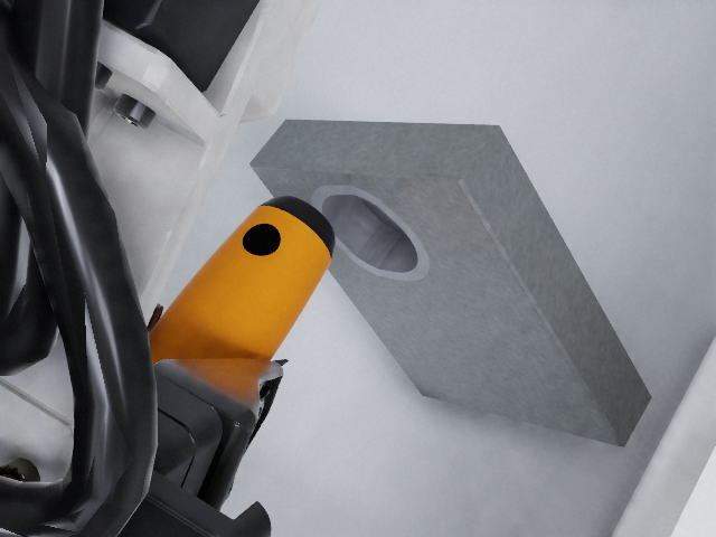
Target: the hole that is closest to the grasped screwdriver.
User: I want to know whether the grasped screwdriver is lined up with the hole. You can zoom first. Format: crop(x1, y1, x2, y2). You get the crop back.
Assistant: crop(150, 40, 510, 400)
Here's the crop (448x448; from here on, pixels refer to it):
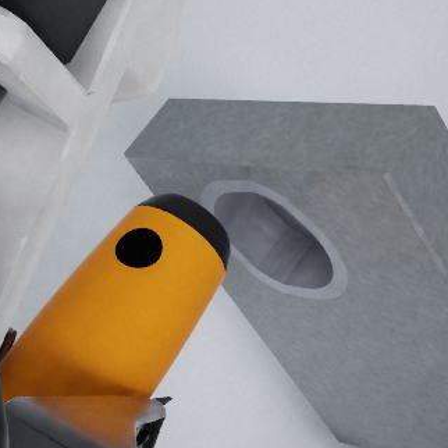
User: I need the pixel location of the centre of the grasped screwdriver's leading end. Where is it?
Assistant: (193, 221)
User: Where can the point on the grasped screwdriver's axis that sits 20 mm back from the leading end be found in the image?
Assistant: (136, 298)
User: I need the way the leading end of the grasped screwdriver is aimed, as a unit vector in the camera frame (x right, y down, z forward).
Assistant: [0.52, -0.75, 0.41]
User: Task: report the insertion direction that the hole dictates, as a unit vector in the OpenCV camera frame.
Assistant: [0.54, -0.74, 0.41]
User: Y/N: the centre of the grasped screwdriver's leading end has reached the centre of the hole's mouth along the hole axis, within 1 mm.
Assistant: No
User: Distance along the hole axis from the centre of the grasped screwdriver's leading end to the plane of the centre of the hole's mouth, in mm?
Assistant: 11 mm
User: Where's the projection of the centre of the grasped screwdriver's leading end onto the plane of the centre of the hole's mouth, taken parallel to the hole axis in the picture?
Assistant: (224, 182)
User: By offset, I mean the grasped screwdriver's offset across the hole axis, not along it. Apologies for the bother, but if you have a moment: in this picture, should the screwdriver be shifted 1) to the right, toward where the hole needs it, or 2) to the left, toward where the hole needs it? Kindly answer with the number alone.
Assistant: 1
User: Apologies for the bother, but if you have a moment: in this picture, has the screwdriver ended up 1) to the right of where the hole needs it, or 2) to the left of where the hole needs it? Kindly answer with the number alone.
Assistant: 2
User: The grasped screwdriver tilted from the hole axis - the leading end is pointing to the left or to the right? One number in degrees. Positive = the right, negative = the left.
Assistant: -1
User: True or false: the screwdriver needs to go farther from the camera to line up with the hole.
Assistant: True
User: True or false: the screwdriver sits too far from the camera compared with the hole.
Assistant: False
